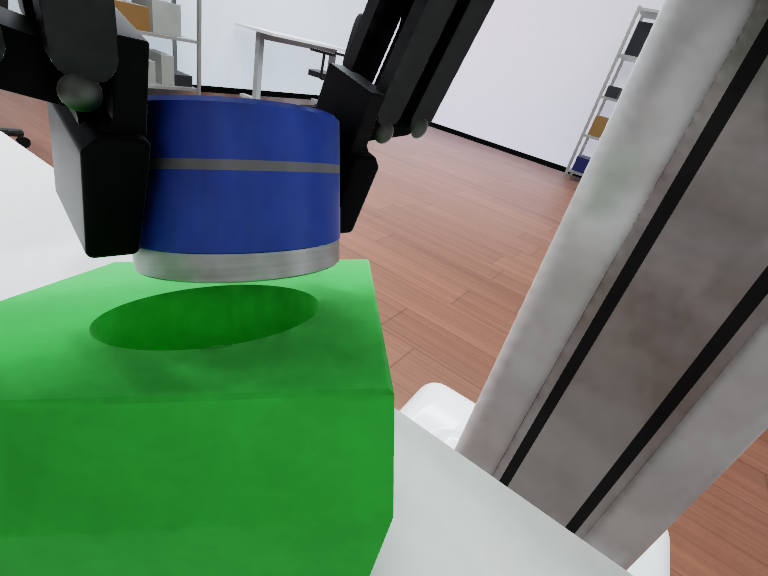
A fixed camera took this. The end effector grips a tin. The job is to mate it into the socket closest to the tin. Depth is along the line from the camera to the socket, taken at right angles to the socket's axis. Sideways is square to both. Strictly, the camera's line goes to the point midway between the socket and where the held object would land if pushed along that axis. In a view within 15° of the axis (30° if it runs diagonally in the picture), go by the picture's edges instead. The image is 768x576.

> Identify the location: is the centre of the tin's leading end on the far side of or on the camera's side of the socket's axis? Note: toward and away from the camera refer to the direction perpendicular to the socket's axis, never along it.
camera's side
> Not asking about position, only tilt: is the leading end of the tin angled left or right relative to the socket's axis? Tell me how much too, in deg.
left, 1°
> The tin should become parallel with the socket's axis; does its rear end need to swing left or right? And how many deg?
left, 1°
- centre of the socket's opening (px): (214, 309)
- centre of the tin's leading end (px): (244, 260)
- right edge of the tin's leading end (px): (336, 256)
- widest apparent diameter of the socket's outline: 232 px
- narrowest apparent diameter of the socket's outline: 61 px
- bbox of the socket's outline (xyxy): [89, 284, 319, 350]
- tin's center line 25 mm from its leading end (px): (234, 126)
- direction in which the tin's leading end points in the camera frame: [-0.02, 0.97, 0.25]
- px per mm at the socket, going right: 5.1
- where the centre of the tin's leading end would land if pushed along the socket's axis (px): (248, 313)
